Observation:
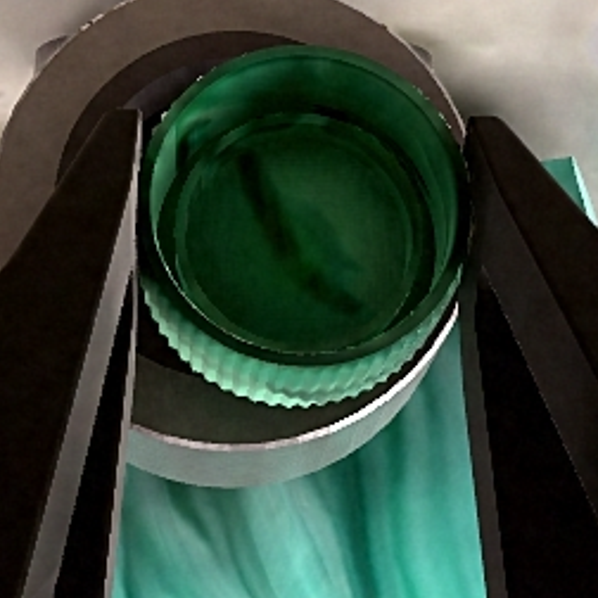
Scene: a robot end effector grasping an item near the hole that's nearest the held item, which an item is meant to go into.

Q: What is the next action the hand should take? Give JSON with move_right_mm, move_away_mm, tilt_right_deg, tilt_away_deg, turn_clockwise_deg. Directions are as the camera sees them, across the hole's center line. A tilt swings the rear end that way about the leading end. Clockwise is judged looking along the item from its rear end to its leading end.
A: {"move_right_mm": -6.6, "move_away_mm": 8.9, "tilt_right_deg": 0, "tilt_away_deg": 0, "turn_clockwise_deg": 0}
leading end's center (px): [295, 249]
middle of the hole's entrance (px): [237, 197]
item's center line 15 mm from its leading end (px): [304, 205]
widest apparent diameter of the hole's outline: 303 px
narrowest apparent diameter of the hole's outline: 289 px
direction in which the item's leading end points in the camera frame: [-0.07, 0.41, 0.91]
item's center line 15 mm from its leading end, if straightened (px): [302, 205]
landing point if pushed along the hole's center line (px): [289, 283]
